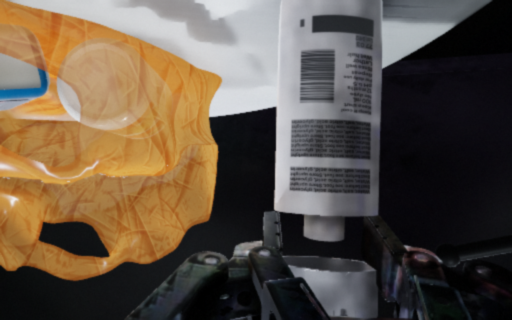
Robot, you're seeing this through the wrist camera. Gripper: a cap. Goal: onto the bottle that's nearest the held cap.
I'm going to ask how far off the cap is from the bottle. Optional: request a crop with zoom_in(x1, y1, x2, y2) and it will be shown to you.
zoom_in(230, 160, 390, 320)
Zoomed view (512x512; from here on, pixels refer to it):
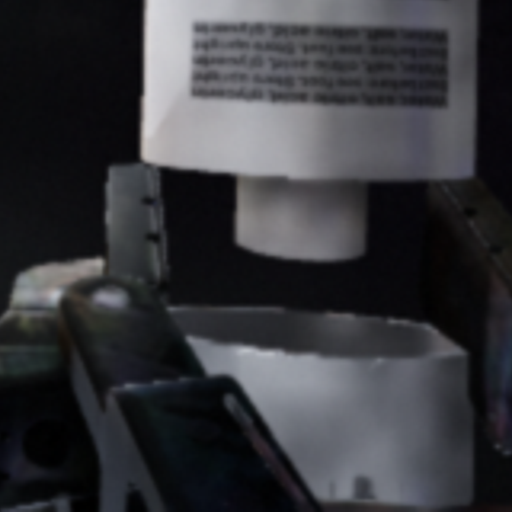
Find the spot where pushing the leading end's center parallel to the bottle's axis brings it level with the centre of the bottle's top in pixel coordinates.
(302, 248)
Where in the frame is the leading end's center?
(300, 328)
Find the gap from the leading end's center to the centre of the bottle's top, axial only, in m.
0.0112 m
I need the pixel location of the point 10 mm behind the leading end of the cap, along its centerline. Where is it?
(297, 401)
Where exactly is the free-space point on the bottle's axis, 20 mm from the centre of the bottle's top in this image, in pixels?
(296, 390)
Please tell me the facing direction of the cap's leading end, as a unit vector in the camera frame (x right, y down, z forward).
[0.05, -0.99, 0.09]
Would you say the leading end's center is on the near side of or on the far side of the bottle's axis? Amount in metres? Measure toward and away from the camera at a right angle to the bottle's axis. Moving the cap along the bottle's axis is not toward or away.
Hard to tell from this view: probably between 0.0030 m to the near side and 0.0080 m to the far side. I'd look again from closer, or from another side.
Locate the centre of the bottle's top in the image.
(299, 247)
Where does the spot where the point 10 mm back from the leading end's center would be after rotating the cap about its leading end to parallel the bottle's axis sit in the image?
(298, 400)
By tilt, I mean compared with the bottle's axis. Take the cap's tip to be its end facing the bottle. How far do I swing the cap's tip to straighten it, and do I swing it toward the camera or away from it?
3°, toward the camera
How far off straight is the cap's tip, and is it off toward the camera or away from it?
3°, away from the camera
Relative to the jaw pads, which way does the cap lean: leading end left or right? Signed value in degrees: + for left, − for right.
-1
